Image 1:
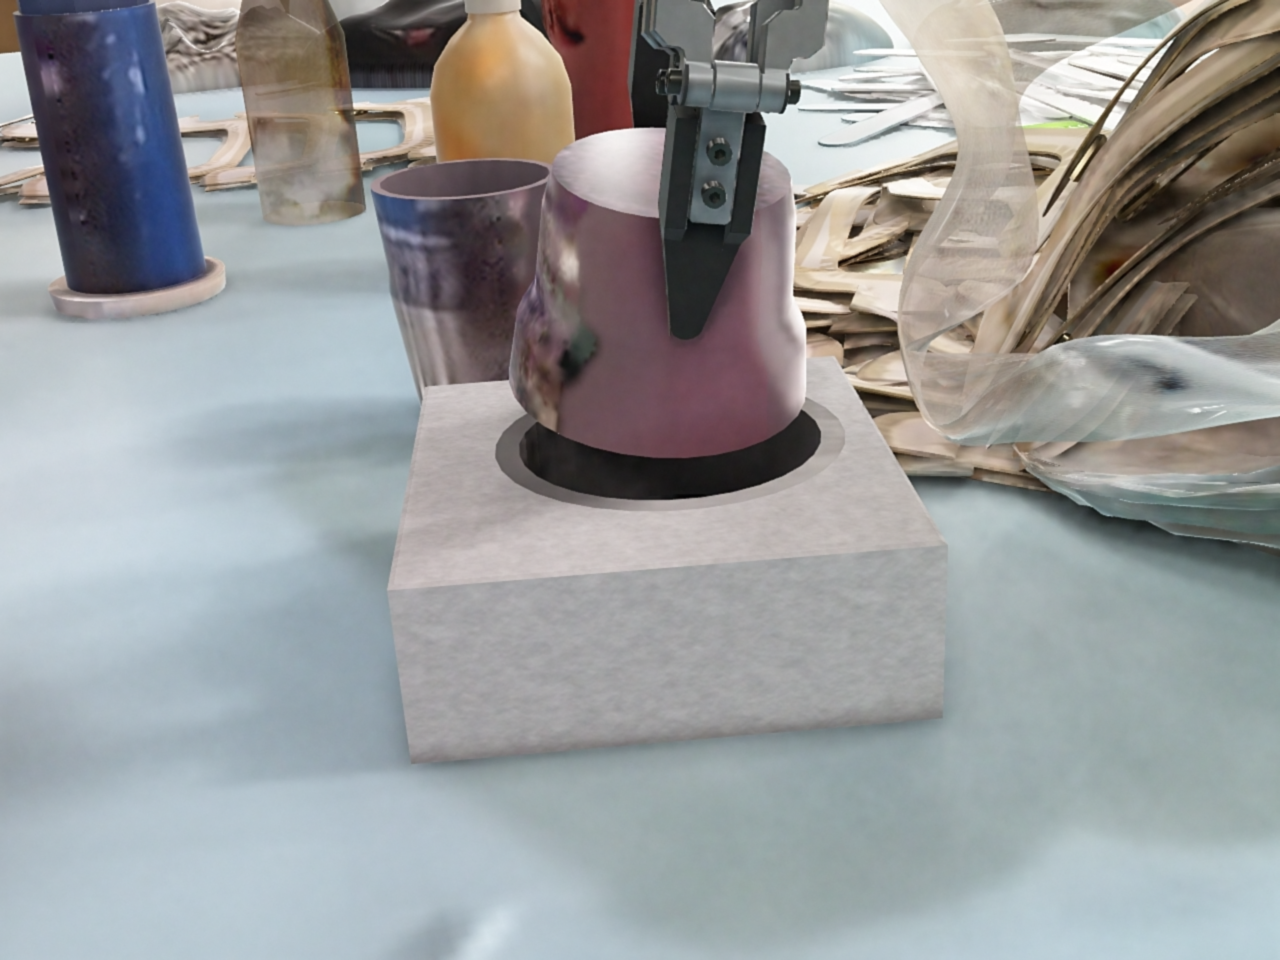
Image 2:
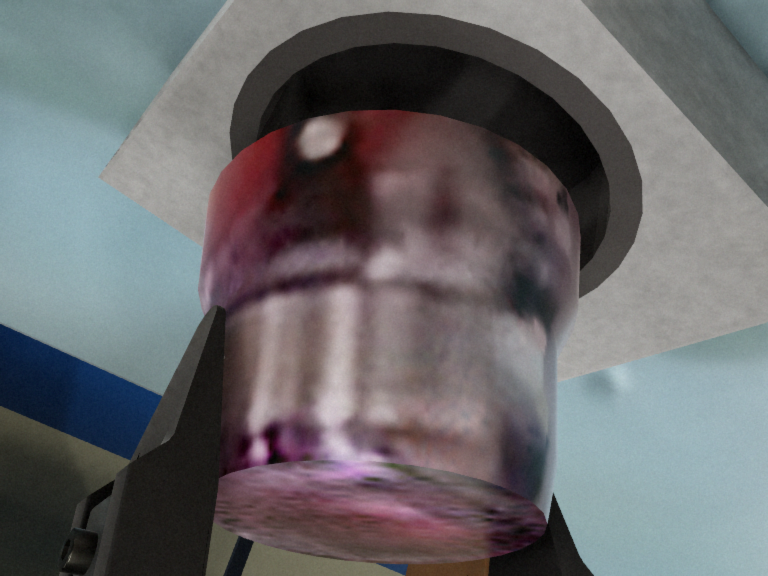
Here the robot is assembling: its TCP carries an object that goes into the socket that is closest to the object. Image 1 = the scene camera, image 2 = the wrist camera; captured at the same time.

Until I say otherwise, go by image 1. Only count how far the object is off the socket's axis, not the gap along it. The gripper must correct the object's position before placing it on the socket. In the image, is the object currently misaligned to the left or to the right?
To the left

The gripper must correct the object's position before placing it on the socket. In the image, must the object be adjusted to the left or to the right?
To the right

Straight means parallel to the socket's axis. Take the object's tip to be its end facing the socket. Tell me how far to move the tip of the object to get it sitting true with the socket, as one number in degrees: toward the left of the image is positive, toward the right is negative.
-6°

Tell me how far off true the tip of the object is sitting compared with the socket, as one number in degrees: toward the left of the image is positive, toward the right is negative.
6°

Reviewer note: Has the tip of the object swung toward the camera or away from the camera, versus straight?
The tip has swung 10° away from the camera.

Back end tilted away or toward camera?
toward

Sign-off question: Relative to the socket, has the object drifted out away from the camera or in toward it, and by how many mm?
Out away from the camera, 2.9 mm

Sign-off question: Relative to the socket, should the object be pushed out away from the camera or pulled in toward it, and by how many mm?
In toward the camera, 2.9 mm

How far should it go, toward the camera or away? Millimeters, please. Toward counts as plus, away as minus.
+2.9 mm
